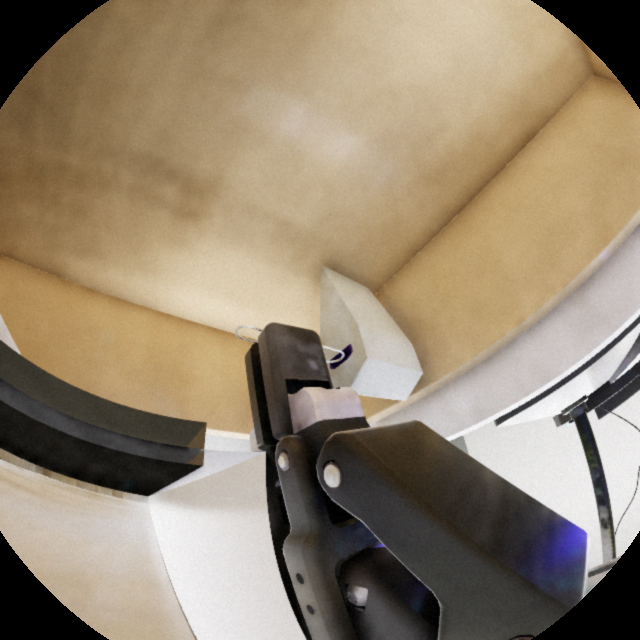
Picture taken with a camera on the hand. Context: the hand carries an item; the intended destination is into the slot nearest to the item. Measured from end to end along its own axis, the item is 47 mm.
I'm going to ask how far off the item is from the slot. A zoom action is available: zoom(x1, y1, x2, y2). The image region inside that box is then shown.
zoom(290, 310, 390, 410)
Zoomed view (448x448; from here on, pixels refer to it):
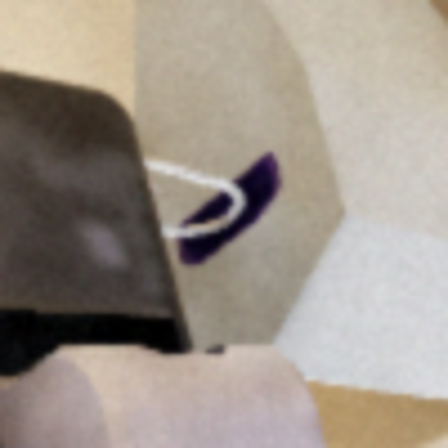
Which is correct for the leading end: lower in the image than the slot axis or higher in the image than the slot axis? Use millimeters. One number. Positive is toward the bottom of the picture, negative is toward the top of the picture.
+0.3
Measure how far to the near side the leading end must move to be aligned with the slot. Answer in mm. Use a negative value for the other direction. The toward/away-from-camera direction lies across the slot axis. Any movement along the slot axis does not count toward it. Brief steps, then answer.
Leading end at (233, 219), slot at (227, 214)
Gap along the axis ≈ 2.7 mm
Pushed straight in, it lands at (253, 224)
Its miss has a component of 28.3 px to the near side
Scale that way ≈ 6.32 px/mm
Offset = 28.3 / 6.32 = 4.5 mm
So: -4.5
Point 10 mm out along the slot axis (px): (146, 193)
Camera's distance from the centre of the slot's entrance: 11.8 cm
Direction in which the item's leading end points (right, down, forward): [0.81, 0.30, 0.51]
